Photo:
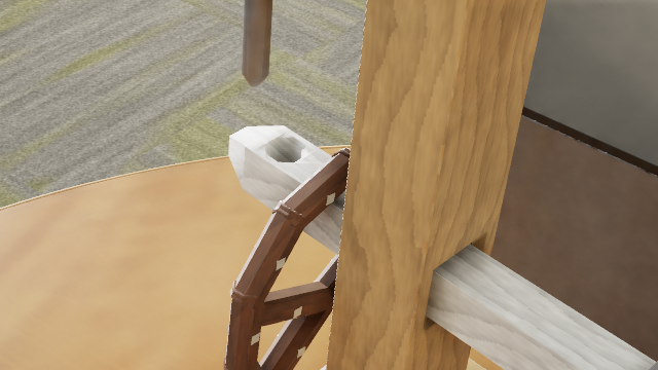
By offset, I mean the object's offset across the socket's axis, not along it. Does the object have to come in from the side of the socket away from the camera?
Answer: Yes
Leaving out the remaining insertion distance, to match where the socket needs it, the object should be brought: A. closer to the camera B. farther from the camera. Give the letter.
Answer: A
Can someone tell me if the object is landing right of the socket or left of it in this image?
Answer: It's landing left of it.
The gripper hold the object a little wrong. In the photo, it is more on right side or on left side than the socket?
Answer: Left side
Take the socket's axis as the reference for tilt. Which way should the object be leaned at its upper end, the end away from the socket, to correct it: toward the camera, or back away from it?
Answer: Back away from it
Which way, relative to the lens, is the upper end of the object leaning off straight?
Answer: Toward the lens
